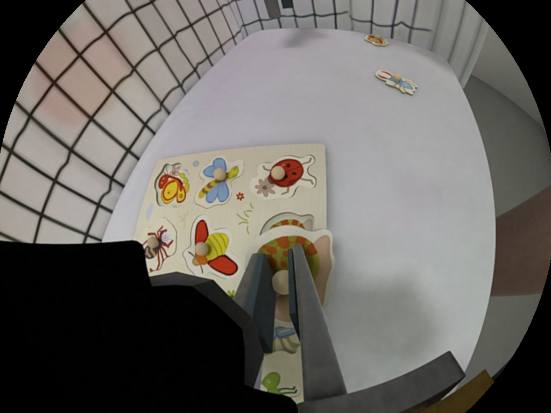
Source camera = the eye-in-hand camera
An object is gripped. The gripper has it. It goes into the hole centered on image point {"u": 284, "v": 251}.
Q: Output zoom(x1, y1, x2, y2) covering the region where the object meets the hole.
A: zoom(120, 153, 380, 413)
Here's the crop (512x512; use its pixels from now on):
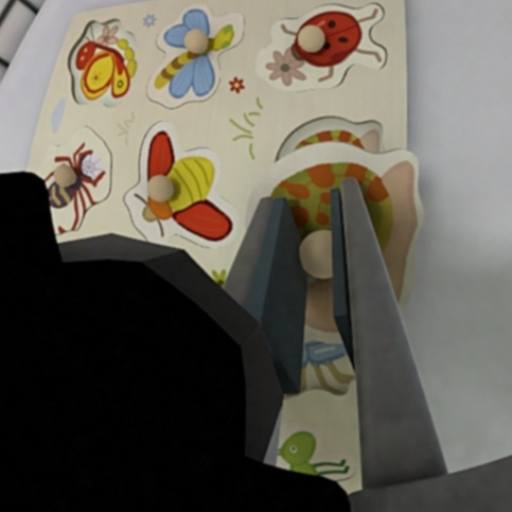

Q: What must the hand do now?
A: Swing the object's back end 5 deg to the left and 21 deg toward the top of the picture, pivoting on its leading end. Move the object 8.3 mm to the left and 25.9 mm toward the top of the picture. Then guide it straight in.
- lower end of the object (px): (326, 260)
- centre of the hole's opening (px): (323, 194)
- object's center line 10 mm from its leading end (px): (324, 275)
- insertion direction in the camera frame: [0.20, 0.35, 0.91]

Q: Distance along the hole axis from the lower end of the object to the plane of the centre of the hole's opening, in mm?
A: Can't tell exactly from nearly end-on: about 44 to 61 mm. A side view would settle it.
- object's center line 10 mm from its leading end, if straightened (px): (320, 261)
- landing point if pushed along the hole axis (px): (344, 255)
